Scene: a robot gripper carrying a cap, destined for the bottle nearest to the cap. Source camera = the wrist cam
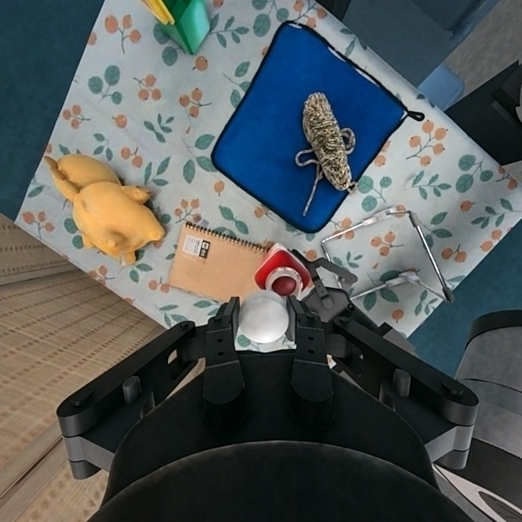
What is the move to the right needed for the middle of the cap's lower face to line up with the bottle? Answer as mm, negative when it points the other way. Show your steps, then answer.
Leading end at (263, 311), bottle at (285, 289)
Gap along the axis ≈ 29.1 mm
Pushed straight on, it lands at (264, 298)
Its miss has a component of 21.0 px to the left
Scale that way ≈ 0.98 px/mm
Offset = 21.0 / 0.98 = 21.4 mm
Answer: +21.4
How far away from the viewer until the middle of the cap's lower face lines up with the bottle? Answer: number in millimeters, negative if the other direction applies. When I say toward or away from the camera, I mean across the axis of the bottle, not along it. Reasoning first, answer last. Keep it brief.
Leading end at (263, 311), bottle at (285, 289)
Gap along the axis ≈ 29.1 mm
Pushed straight on, it lands at (264, 298)
Its miss has a component of 8.2 px away from the viewer
Scale that way ≈ 0.93 px/mm
Offset = 8.2 / 0.93 = 8.8 mm
Answer: -8.8
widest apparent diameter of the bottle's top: 33 px
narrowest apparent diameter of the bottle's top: 31 px
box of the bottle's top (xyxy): [268, 274, 301, 305]
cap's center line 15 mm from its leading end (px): (263, 320)
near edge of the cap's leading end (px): (261, 289)
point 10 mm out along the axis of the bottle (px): (285, 293)
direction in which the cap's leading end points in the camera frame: [0.00, -0.25, 0.97]
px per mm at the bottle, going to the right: 1.0
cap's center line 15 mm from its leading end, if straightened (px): (262, 319)
